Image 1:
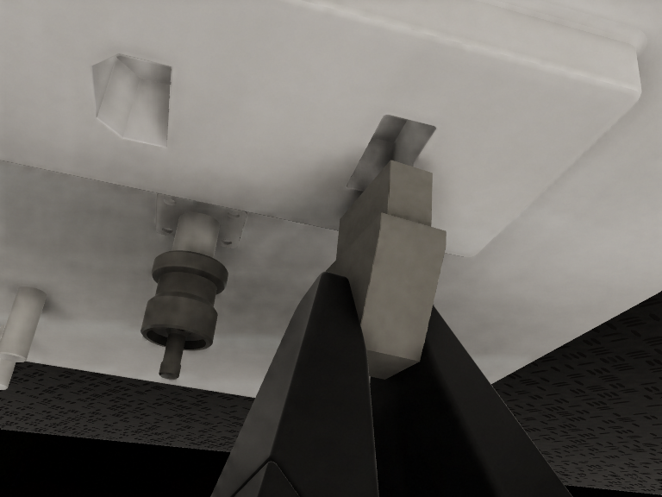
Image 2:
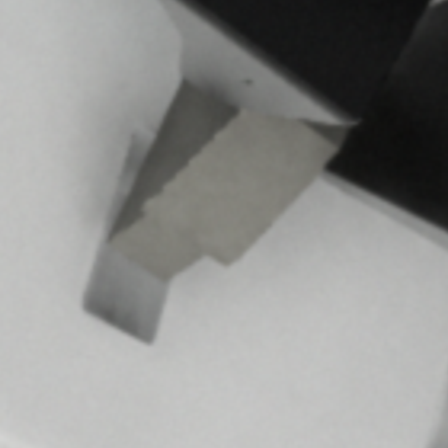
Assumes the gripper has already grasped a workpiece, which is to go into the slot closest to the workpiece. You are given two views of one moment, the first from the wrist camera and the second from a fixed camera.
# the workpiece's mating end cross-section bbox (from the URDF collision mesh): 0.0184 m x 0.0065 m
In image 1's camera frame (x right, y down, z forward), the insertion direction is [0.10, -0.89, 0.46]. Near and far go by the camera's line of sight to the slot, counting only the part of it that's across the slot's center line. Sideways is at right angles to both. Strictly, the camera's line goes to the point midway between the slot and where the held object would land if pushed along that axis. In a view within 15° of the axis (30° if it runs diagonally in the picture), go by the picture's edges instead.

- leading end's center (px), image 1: [383, 197]
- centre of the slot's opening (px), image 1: [387, 160]
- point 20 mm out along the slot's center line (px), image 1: [379, 283]
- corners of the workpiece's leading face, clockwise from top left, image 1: [390, 159], [432, 173], [376, 229], [339, 219]
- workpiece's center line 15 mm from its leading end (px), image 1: [377, 289]
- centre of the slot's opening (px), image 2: [144, 235]
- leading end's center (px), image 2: [172, 182]
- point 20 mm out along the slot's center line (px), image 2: [258, 155]
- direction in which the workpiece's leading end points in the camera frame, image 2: [-0.51, 0.31, 0.81]
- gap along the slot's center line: 4.4 mm
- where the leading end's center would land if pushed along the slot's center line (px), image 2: [148, 200]
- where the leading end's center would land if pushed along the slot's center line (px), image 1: [384, 173]
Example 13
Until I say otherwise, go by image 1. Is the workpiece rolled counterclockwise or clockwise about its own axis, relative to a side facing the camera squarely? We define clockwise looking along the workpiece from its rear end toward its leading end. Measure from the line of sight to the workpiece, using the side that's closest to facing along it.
clockwise
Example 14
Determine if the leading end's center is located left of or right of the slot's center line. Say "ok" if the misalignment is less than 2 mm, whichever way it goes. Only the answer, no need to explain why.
ok
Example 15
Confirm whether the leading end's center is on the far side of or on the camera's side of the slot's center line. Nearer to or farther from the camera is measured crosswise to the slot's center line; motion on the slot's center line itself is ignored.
far side
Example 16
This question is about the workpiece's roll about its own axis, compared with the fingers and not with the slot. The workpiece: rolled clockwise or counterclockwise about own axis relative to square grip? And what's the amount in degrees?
1 deg counterclockwise
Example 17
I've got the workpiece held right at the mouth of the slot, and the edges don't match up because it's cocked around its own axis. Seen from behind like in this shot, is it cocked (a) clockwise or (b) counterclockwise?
a
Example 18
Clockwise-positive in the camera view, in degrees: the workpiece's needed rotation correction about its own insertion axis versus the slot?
-7°
